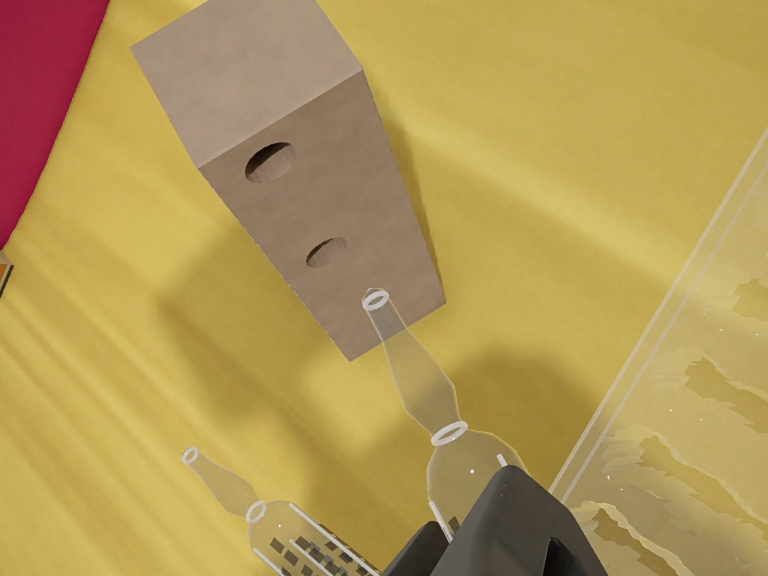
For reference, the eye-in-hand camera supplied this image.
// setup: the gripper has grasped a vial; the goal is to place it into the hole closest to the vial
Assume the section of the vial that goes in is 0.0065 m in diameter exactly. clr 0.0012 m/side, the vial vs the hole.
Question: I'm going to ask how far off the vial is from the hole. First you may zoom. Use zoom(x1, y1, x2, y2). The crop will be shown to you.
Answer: zoom(260, 160, 490, 390)
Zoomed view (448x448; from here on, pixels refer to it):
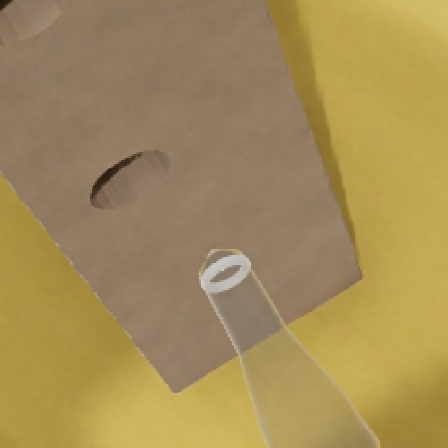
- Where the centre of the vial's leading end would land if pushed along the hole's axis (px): [164, 173]
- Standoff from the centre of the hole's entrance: 9.7 mm
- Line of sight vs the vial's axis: 62°
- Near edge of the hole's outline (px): [118, 161]
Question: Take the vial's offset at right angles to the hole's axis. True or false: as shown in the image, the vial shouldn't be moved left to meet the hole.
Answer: False
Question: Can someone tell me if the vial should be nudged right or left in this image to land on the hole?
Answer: It should be nudged left.
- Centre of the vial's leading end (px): [212, 249]
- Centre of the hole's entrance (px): [130, 180]
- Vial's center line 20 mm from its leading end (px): [306, 420]
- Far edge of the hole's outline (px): [141, 198]
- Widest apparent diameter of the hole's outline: 92 px
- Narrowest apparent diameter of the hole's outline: 43 px
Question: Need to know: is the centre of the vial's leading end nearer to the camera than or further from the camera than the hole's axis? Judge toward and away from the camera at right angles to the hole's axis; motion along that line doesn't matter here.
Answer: Further
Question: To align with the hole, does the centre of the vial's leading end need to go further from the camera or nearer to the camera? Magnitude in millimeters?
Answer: Nearer, 2.4 mm
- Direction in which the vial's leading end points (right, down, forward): [-0.44, -0.77, 0.46]
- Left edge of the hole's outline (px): [91, 204]
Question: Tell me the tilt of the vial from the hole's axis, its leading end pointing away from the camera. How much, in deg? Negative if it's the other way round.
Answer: 3
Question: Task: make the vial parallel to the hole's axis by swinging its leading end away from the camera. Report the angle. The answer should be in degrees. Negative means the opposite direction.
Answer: -3
